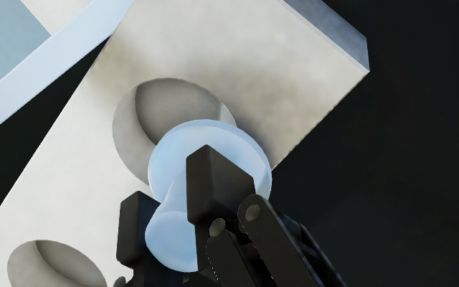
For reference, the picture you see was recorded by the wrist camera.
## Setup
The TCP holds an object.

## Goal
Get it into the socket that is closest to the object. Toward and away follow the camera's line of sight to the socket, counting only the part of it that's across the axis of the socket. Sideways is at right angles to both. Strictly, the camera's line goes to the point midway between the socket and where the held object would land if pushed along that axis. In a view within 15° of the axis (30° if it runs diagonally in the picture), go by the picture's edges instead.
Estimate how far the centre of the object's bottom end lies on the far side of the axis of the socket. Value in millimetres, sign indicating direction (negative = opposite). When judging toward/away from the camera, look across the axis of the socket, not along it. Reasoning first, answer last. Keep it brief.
Leading end at (210,175), socket at (175,139)
Gap along the axis ≈ 0.8 mm
Pushed straight in, it lands at (211,174)
Its miss has a component of 14.6 px farther from the camera
Scale that way ≈ 2.96 px/mm
Offset = 14.6 / 2.96 = 4.9 mm
Answer: 4.9
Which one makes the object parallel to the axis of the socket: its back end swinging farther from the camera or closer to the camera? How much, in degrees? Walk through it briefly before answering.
Leading end at (210,175)
30 mm back along its center line: (182,237)
If it were straight, that would be at (184,239)
The difference has a component of 1.4 px closer to the camera
At about 3.23 px/mm, that's 1.4 / 3.23 = 0.4 mm
Its back end leans asin(0.4 / 30) = 1° that way, so its leading end points farther from the camera
Answer: 1° farther
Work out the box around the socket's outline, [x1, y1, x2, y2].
[112, 77, 240, 195]
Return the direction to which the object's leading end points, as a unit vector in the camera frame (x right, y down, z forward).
[0.20, -0.44, 0.87]
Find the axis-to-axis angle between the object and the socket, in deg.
1
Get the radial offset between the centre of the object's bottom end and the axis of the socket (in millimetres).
14.5
